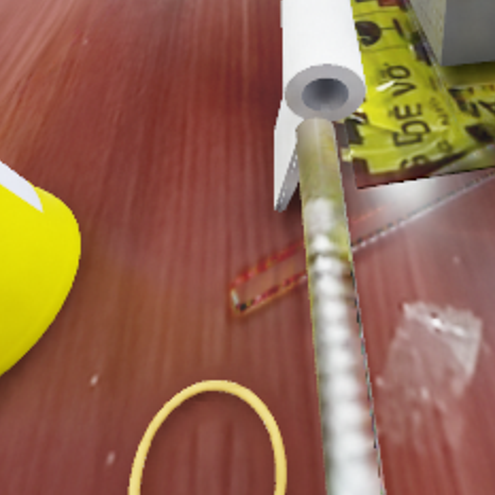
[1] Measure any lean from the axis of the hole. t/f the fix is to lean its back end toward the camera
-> true
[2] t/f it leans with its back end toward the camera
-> false
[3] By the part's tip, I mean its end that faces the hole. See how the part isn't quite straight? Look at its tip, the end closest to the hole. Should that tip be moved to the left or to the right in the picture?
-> Right
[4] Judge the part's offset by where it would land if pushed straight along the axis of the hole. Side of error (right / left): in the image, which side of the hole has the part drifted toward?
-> Left
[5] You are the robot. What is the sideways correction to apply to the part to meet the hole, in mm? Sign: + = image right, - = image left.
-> +2.7 mm
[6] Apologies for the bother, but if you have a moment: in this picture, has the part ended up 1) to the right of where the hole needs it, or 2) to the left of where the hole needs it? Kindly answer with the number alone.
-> 2
